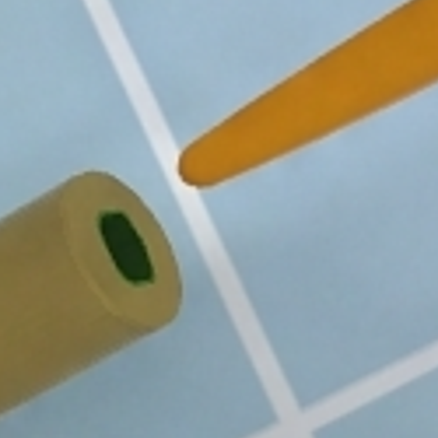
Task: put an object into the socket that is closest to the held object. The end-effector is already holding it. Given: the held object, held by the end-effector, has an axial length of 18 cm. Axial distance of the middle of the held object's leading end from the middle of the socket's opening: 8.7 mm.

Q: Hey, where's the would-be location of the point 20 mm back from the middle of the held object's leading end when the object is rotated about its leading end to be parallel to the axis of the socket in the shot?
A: (369,69)
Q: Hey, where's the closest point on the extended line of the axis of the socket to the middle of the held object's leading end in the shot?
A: (205,203)
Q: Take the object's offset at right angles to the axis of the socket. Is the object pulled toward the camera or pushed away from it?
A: pulled
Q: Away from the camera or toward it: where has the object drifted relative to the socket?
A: Toward it
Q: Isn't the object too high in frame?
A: Yes
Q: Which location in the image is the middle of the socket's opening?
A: (126,247)
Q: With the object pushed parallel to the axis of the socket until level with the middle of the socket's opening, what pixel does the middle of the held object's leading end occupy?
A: (102,221)
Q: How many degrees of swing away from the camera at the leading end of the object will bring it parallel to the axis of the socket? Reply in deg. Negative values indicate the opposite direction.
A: +1
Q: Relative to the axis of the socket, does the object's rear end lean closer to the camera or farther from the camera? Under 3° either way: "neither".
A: neither
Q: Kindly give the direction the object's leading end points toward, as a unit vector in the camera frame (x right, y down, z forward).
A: [-0.87, 0.47, 0.16]
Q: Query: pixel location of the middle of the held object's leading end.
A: (181,176)
